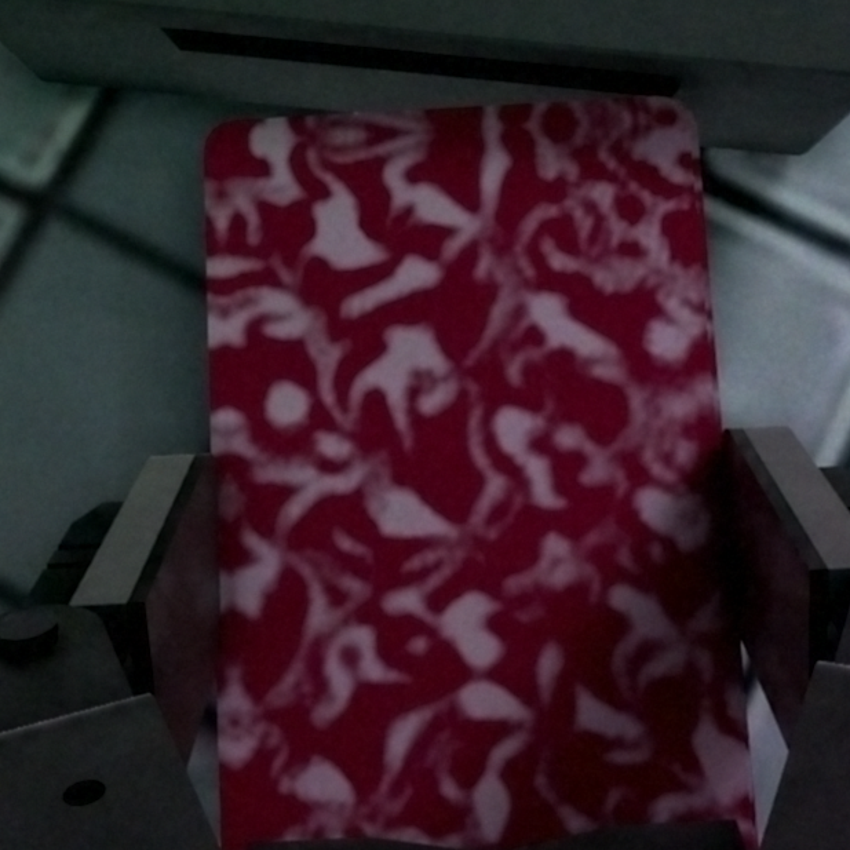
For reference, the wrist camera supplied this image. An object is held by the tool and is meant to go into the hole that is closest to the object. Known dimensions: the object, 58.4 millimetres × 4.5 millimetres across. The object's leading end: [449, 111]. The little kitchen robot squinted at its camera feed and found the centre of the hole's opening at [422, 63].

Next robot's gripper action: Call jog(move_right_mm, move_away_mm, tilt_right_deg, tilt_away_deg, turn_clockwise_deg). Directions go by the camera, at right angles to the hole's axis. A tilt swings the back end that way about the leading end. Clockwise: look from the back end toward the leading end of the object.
jog(-4.0, 1.9, -9, 0, 0)
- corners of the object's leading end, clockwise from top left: [210, 118], [682, 94], [676, 103], [217, 127]
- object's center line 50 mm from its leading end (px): [472, 539]
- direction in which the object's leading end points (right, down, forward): [-0.05, -0.98, 0.18]
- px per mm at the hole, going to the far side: 2.4
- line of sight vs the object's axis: 76 degrees
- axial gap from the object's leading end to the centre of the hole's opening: 6.1 mm
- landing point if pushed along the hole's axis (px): [455, 62]
